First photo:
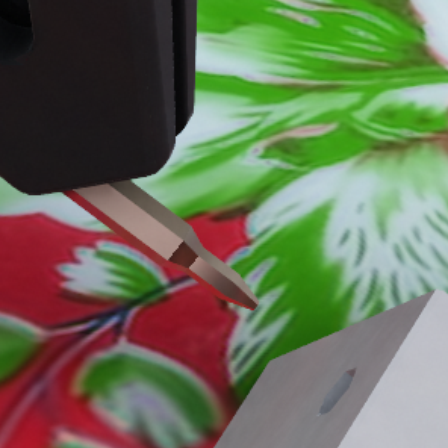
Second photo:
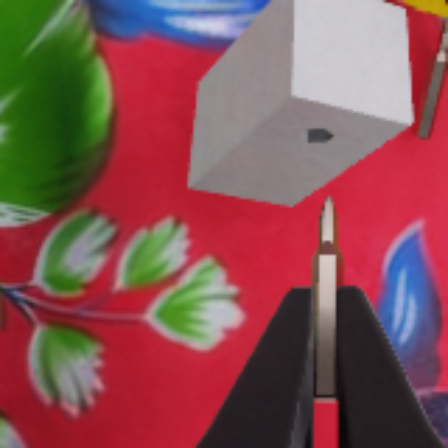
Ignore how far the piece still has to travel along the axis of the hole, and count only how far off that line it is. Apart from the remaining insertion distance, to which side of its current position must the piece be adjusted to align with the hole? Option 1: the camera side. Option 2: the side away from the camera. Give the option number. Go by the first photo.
2
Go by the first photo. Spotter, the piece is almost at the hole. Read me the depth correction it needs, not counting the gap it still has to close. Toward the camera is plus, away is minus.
-4.1 mm
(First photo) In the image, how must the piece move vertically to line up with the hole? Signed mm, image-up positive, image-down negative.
-1.7 mm
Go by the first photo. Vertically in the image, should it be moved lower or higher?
Lower
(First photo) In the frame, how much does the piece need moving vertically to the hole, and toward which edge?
1.7 mm, toward the bottom edge
